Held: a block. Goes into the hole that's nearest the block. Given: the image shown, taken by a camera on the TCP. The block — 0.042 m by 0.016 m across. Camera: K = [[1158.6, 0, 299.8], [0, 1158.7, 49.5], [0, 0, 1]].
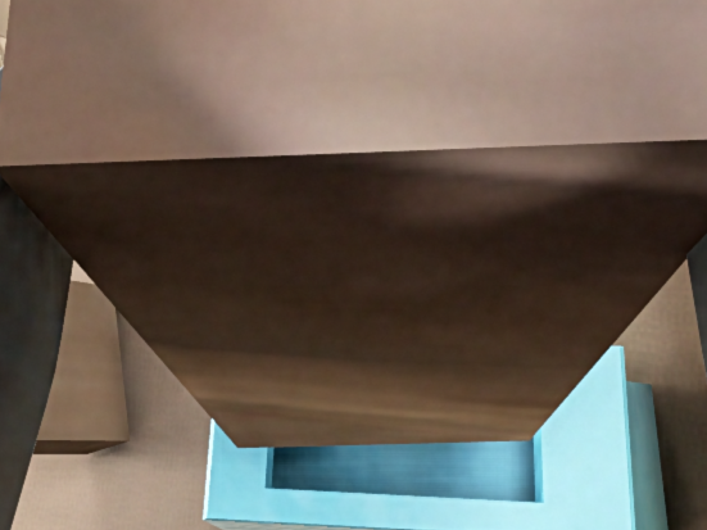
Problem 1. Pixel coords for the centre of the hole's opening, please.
[403, 438]
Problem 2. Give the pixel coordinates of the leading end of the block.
[380, 387]
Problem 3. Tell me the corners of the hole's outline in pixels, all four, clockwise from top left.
[271, 377], [539, 389], [543, 502], [264, 488]
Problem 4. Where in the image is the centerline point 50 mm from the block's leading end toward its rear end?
[379, 306]
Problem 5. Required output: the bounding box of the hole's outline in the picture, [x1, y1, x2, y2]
[264, 377, 543, 502]
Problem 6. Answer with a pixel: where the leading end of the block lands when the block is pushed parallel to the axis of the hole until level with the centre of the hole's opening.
[380, 405]
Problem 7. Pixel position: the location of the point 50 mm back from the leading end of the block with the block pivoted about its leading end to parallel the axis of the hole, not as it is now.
[377, 307]
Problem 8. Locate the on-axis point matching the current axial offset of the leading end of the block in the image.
[405, 423]
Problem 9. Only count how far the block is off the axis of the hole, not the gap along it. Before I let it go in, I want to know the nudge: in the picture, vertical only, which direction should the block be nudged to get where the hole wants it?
Down
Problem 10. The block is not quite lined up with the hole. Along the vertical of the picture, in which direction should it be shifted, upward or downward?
Downward
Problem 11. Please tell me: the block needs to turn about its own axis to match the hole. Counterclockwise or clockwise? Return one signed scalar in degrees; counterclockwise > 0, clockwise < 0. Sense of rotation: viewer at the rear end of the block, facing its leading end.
-4.1
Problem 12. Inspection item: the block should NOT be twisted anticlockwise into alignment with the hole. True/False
True
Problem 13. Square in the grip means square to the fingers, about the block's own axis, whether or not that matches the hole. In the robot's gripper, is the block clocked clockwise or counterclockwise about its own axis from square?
Counterclockwise
